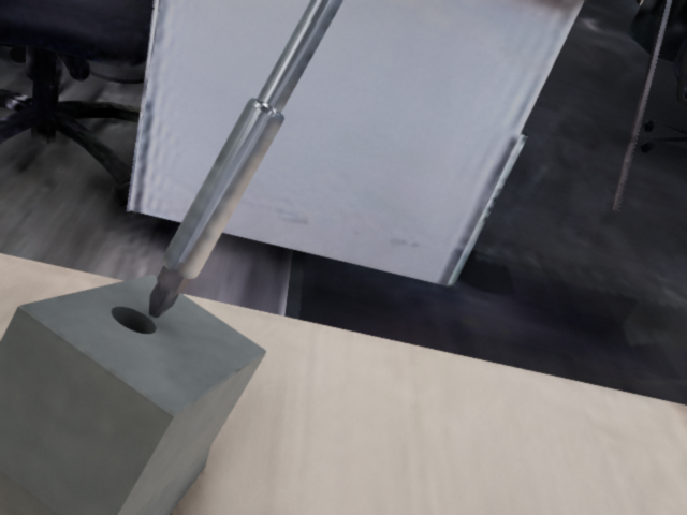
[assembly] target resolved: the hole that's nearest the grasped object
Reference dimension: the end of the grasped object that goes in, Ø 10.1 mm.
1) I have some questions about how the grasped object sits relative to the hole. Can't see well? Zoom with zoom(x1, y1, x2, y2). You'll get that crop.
zoom(90, 240, 240, 390)
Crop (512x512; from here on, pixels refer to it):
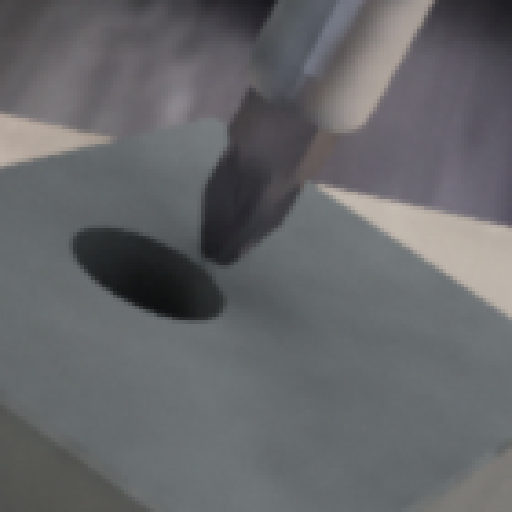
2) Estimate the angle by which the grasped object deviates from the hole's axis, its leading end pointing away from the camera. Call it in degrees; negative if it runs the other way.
-5
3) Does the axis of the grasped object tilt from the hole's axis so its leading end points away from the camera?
no
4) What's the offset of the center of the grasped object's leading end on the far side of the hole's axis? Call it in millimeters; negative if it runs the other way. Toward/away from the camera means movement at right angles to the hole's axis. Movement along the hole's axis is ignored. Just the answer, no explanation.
4.8
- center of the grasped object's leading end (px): [215, 258]
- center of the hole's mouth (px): [149, 273]
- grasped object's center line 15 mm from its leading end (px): [308, 87]
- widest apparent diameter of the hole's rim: 166 px
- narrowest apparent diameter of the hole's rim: 68 px
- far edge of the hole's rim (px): [166, 244]
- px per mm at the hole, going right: 13.9
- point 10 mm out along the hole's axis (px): [210, 160]
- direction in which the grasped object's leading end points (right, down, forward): [-0.50, 0.86, 0.10]
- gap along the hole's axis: 1.3 mm
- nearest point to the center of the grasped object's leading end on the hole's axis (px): [157, 259]
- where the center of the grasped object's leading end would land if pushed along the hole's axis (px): [207, 272]
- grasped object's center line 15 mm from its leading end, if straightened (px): [305, 92]
